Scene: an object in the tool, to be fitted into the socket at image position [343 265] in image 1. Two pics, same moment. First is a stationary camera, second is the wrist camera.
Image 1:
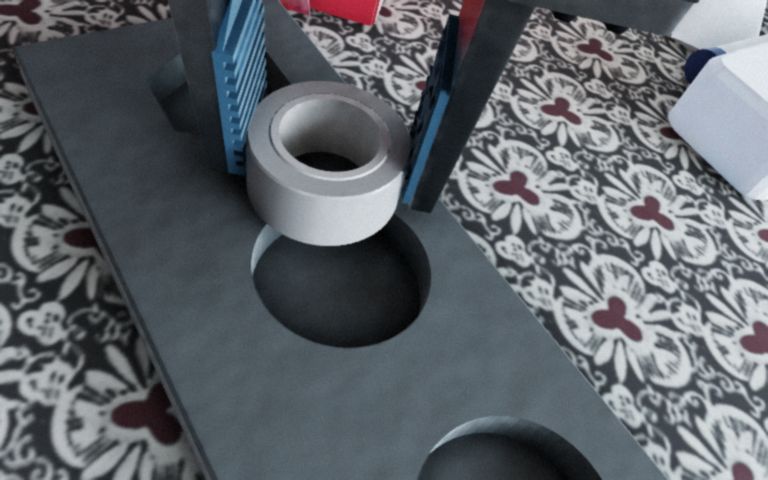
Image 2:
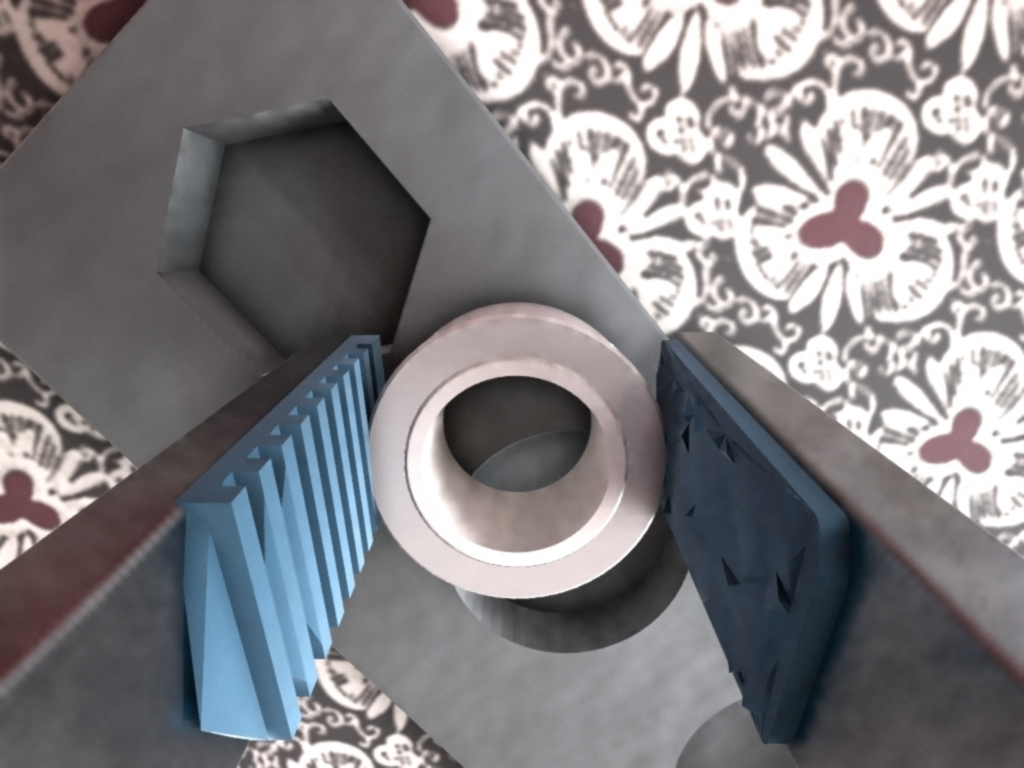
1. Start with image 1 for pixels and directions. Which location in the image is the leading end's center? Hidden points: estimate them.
x=323, y=185
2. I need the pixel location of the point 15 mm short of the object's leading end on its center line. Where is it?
x=329, y=144
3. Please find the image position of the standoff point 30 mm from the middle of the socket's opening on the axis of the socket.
x=363, y=183
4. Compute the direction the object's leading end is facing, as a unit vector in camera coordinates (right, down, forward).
[-0.17, 0.58, 0.79]
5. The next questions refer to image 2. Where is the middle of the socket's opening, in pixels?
x=569, y=547
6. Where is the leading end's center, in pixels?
x=517, y=423
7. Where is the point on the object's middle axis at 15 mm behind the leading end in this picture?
x=516, y=457
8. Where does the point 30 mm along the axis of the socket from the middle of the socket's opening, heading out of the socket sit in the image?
x=596, y=682
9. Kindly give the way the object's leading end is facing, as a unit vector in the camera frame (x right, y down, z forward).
[0.02, -0.23, 0.97]
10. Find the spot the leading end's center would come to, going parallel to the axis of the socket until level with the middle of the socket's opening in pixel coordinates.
x=517, y=422
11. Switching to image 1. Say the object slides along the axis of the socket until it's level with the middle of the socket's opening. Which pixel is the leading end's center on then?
x=323, y=186
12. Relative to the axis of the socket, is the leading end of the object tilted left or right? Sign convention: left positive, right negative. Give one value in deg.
-1
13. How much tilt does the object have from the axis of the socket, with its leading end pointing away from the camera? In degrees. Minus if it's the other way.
0
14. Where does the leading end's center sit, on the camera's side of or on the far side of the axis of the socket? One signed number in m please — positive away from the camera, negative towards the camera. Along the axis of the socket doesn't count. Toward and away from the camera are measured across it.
0.0232
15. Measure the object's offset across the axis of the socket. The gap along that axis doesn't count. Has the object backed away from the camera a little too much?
Yes
